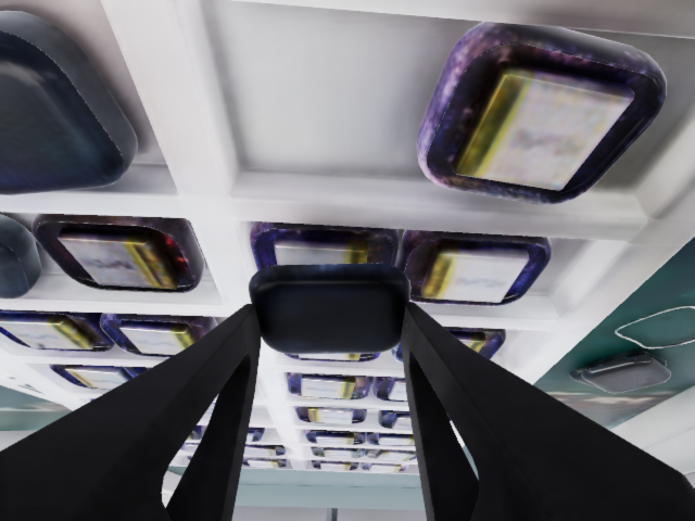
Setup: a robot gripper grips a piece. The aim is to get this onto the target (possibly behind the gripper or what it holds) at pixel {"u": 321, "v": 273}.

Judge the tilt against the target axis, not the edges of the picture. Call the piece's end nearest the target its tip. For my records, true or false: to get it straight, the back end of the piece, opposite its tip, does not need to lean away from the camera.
False

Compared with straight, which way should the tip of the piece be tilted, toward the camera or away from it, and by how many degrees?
Toward the camera, 11°

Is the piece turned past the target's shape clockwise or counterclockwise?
counterclockwise

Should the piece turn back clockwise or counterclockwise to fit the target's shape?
clockwise

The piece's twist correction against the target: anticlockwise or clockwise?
The twist correction is clockwise.

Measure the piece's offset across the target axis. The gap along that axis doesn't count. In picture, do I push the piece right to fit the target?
No

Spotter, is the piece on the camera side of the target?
Yes

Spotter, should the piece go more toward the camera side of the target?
No
